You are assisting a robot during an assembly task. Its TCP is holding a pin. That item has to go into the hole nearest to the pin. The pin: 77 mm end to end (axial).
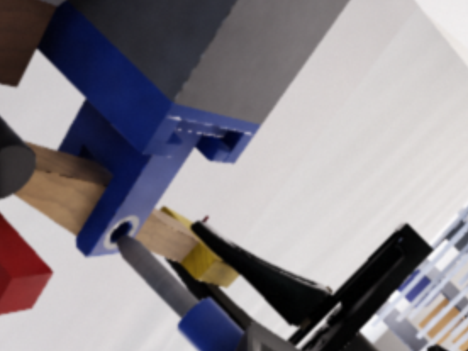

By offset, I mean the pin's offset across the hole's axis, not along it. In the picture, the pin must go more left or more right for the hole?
More right

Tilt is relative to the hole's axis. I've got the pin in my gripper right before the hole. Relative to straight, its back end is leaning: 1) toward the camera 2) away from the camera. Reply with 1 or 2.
2

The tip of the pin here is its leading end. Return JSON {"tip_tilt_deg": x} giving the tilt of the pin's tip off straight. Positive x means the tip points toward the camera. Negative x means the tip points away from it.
{"tip_tilt_deg": 4}

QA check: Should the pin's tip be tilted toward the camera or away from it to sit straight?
The tip should be tilted 4° away from the camera.

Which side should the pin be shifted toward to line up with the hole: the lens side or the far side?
the far side

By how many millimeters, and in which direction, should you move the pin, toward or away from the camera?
7.3 mm away from the camera
